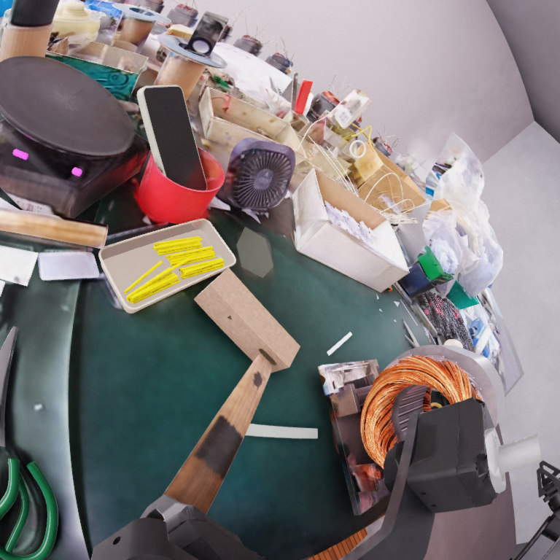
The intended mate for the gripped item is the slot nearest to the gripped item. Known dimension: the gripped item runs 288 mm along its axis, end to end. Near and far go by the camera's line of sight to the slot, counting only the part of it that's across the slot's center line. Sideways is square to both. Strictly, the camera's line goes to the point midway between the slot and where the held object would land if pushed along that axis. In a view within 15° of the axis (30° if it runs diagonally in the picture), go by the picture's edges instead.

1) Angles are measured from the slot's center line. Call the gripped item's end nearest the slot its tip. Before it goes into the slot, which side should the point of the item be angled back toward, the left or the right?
It should be angled back toward the right.
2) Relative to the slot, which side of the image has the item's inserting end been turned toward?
Left
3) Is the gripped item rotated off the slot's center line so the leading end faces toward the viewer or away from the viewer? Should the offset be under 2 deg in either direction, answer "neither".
away
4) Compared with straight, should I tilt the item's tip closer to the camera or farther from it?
Closer to the camera.
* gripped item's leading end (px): [266, 359]
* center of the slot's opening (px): [267, 357]
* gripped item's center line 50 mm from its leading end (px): [252, 386]
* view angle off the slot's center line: 55 deg
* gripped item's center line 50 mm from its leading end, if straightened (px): [243, 396]
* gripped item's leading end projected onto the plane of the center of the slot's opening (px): [267, 357]
